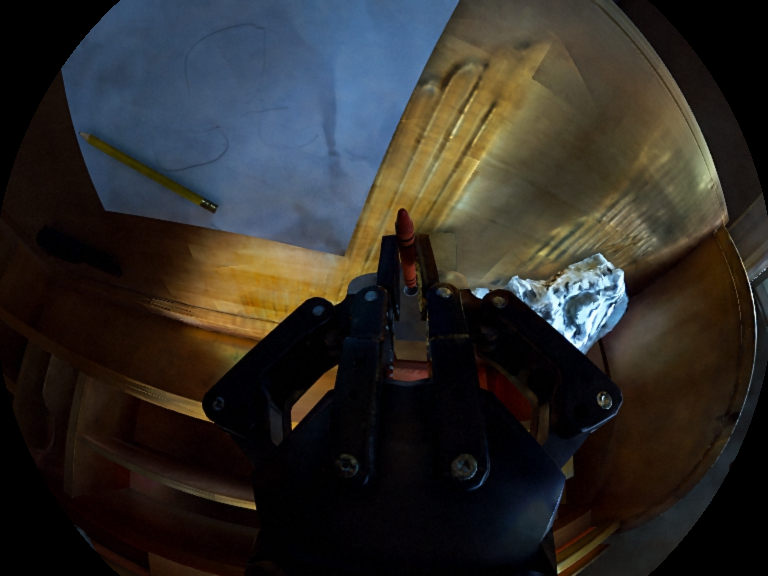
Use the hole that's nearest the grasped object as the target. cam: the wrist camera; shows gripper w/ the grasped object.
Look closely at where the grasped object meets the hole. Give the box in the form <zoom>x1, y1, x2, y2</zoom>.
<zoom>360, 230, 460, 330</zoom>
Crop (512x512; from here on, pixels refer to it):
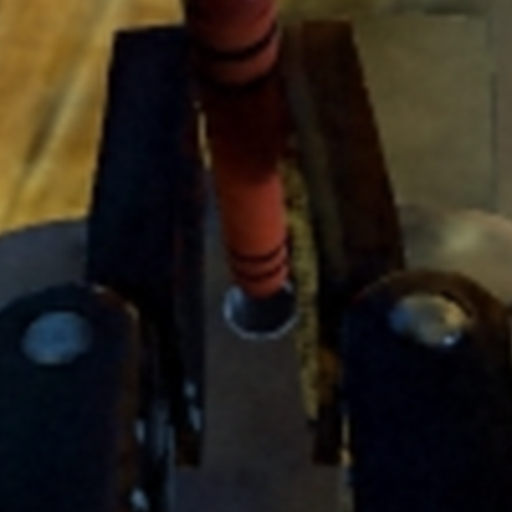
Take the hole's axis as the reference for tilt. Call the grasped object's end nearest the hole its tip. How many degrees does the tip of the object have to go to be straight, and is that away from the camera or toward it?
15°, toward the camera
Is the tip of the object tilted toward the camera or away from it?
away
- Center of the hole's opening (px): (261, 306)
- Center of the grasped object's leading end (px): (258, 271)
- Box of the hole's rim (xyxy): [227, 278, 295, 335]
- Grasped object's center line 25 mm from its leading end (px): (251, 200)
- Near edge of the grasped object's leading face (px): (261, 298)
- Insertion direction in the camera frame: [0.14, 0.53, 0.83]
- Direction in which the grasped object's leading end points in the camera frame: [0.13, 0.30, 0.94]
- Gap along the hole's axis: 9.1 mm
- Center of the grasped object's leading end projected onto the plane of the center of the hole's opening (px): (262, 307)
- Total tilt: 15 degrees
